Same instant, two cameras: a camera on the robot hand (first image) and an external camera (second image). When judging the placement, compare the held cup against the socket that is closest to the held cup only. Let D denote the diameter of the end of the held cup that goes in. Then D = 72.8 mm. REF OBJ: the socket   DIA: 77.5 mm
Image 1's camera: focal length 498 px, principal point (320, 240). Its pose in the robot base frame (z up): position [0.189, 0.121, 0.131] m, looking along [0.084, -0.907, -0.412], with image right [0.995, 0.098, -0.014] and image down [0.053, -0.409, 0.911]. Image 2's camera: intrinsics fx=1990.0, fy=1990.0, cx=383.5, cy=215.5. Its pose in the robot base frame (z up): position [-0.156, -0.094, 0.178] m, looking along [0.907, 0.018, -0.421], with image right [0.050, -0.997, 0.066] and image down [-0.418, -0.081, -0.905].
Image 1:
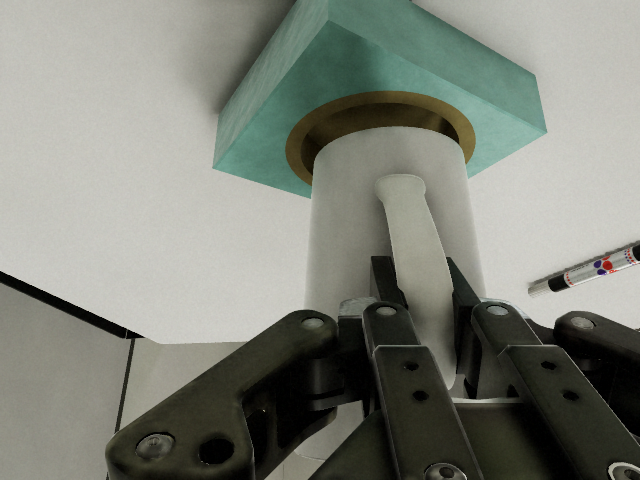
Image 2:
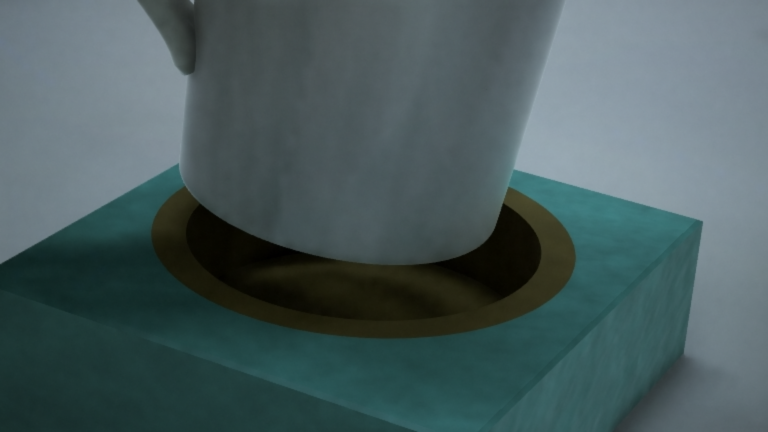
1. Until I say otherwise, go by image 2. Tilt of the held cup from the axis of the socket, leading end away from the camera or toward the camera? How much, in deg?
toward, 1°
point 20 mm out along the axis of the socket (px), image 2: (370, 152)
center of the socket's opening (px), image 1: (378, 154)
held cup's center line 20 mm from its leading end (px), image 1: (388, 202)
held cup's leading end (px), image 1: (387, 162)

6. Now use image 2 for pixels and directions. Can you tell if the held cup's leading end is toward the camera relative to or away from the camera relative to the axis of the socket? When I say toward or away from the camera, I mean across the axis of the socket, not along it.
away

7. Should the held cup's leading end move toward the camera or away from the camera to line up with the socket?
toward
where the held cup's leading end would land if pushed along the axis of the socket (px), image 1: (386, 147)
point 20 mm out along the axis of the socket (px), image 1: (380, 189)
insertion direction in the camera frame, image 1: [0.01, -0.91, 0.41]
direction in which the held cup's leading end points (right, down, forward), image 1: [0.00, -0.96, 0.29]
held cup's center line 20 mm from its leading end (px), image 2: (355, 108)
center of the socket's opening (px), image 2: (364, 236)
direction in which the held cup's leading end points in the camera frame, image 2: [-0.19, 0.90, 0.40]
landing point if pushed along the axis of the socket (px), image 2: (335, 229)
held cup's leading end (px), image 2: (337, 192)

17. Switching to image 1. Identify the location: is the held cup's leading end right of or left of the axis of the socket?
right

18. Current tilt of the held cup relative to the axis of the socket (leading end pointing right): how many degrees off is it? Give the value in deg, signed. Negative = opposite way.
0

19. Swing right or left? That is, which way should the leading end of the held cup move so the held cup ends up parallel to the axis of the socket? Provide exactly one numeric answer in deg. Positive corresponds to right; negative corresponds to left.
0

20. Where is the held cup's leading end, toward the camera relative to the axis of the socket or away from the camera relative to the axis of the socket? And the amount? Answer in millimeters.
toward, 5.7 mm
